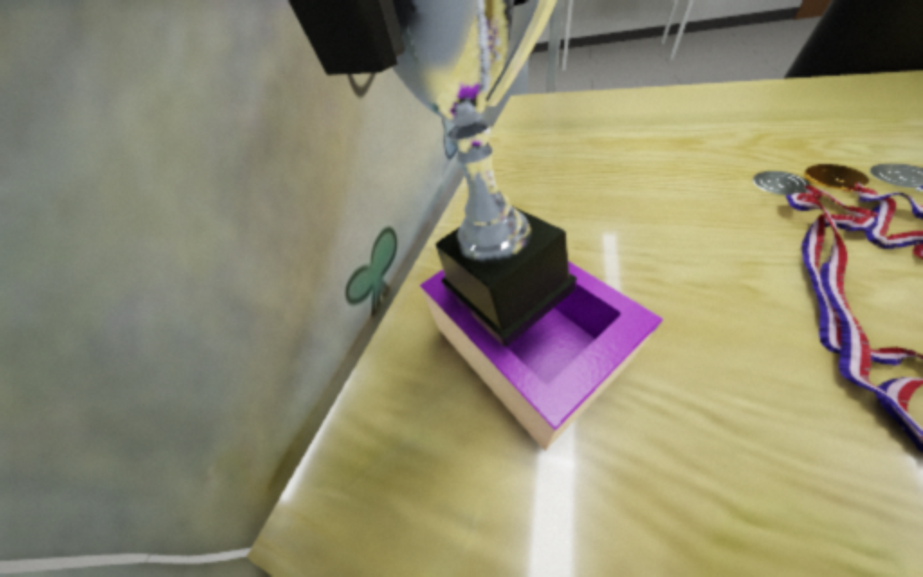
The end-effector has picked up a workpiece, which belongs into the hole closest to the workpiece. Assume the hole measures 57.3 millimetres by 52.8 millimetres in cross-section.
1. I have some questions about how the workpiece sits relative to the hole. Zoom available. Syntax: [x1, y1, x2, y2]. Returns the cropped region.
[260, 0, 830, 570]
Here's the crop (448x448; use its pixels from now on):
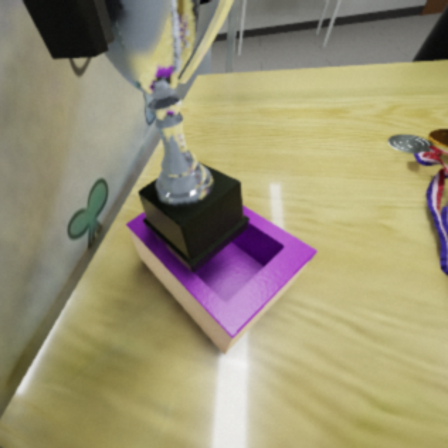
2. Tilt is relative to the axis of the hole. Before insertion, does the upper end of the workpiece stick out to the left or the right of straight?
left
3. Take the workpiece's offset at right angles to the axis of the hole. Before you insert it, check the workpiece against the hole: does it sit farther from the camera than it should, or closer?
Farther
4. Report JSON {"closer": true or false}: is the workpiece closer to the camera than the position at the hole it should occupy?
{"closer": false}
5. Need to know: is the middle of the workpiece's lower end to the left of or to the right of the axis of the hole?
left
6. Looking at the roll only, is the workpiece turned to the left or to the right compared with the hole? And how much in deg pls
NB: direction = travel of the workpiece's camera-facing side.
left, 1°
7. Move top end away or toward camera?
toward
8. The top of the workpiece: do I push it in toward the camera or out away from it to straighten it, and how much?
In toward the camera, 2 degrees
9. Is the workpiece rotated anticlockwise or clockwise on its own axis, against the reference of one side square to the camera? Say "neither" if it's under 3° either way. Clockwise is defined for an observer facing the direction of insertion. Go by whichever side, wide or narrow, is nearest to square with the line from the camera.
anticlockwise
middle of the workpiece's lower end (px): [193, 226]
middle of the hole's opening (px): [219, 243]
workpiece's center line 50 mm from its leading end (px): [181, 163]
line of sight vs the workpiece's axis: 41°
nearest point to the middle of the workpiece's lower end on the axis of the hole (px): [219, 238]
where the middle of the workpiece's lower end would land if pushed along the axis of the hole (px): [193, 231]
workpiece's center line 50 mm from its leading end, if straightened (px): [190, 164]
